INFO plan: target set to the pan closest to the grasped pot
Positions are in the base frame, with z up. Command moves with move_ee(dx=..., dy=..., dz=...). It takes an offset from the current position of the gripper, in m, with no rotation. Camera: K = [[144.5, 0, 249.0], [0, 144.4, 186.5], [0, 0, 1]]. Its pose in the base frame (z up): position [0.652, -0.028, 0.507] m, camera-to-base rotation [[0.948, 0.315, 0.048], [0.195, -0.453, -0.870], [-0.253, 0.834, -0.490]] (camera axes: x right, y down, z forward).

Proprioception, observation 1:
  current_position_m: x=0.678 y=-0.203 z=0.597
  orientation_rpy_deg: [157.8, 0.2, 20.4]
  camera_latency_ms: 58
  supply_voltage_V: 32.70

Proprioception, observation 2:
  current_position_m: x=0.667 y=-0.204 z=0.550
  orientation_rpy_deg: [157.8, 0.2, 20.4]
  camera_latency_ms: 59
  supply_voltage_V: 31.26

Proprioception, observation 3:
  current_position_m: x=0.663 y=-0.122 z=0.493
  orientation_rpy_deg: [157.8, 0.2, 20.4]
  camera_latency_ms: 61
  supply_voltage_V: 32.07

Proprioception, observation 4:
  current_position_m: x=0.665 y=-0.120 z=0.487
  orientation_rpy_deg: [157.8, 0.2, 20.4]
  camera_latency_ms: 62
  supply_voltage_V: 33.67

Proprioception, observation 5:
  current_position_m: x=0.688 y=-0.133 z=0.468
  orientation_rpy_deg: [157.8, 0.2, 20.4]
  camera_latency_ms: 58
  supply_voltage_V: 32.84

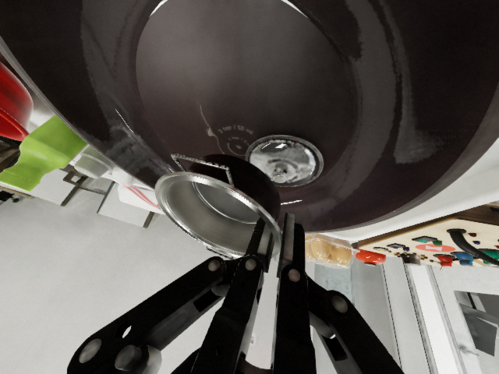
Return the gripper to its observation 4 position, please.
move_ee(dx=-0.023, dy=0.013, dz=0.019)
